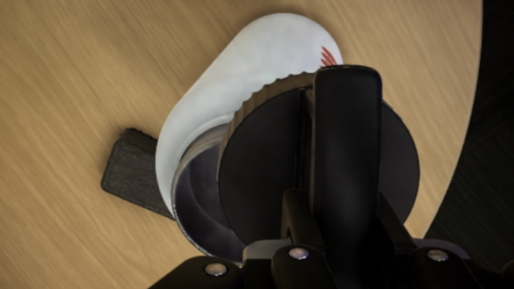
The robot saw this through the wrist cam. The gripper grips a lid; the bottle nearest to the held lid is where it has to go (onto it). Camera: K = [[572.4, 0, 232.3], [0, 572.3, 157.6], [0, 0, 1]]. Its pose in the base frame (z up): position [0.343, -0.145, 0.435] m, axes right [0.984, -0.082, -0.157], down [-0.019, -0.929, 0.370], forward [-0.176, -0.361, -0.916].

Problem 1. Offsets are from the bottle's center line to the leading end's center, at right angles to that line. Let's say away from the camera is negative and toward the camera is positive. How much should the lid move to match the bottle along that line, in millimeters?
-27.5 mm
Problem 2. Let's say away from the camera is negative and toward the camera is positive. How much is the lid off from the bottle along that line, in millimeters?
+27.5 mm
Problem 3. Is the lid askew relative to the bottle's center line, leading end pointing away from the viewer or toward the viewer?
Away
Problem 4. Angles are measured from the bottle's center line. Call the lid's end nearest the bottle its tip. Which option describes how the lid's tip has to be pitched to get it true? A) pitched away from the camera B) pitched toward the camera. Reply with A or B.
B
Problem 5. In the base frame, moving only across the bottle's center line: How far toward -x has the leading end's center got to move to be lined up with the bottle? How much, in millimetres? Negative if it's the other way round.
29.0
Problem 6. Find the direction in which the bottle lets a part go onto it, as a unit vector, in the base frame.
[0.00, 0.00, -1.00]
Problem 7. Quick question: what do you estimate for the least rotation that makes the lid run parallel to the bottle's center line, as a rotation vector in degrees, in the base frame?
[0, -9, 0]
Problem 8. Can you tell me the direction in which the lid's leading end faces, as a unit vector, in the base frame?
[-0.16, -0.01, -0.99]
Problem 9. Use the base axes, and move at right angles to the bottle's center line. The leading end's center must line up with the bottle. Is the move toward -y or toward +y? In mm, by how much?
-y, 20.9 mm
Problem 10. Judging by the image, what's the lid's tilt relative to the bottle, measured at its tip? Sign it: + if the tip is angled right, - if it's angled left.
-9°
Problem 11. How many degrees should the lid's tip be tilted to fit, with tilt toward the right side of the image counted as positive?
9°
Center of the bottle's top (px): (240, 205)
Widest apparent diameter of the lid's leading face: 185 px
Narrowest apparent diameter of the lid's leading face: 169 px
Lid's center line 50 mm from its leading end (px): (333, 223)
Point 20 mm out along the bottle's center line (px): (232, 229)
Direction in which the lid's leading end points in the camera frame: [0.00, -0.35, 0.93]
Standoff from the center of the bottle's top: 5.5 mm
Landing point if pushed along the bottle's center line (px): (311, 156)
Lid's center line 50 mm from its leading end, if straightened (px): (304, 226)
